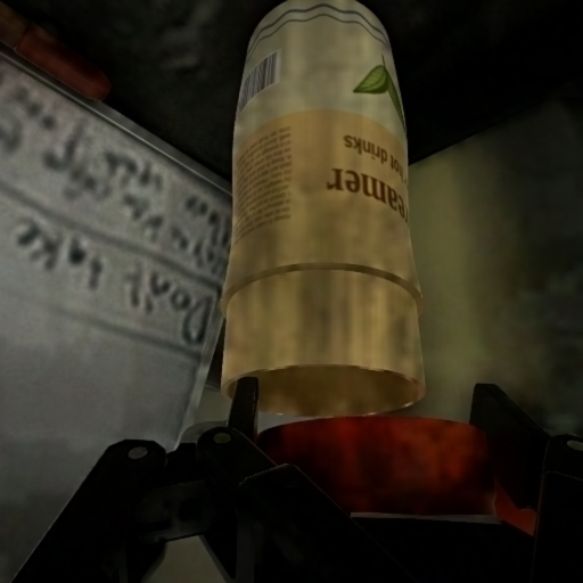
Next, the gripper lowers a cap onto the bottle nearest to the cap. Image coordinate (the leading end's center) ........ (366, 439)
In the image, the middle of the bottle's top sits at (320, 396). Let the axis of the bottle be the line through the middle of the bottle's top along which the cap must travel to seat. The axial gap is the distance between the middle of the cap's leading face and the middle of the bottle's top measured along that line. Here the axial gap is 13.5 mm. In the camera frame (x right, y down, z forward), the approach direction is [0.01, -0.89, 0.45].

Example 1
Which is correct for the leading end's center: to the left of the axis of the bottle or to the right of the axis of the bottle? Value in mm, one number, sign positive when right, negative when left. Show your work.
Leading end at (366, 439), bottle at (320, 396)
Gap along the axis ≈ 13.5 mm
Pushed straight on, it lands at (364, 399)
Its miss has a component of 43.7 px right
Scale that way ≈ 2.94 px/mm
Offset = 43.7 / 2.94 = 14.9 mm
Answer: 14.9
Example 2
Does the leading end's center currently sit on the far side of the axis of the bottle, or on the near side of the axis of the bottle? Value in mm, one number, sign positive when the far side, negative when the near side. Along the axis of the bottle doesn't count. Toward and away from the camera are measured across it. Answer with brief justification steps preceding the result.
Leading end at (366, 439), bottle at (320, 396)
Gap along the axis ≈ 13.5 mm
Pushed straight on, it lands at (364, 399)
Its miss has a component of 3.6 px to the far side
Scale that way ≈ 0.73 px/mm
Offset = 3.6 / 0.73 = 4.9 mm
Answer: 4.9
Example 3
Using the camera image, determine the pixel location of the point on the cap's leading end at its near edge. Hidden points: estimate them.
(372, 415)
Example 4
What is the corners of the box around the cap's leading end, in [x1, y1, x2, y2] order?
[255, 415, 485, 455]
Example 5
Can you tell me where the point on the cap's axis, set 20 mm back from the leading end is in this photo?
(370, 505)
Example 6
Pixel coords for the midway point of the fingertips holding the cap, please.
(361, 396)
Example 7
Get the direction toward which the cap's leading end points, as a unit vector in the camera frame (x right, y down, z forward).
[0.01, -0.89, 0.45]
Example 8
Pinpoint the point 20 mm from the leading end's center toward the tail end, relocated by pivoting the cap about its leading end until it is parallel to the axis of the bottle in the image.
(370, 505)
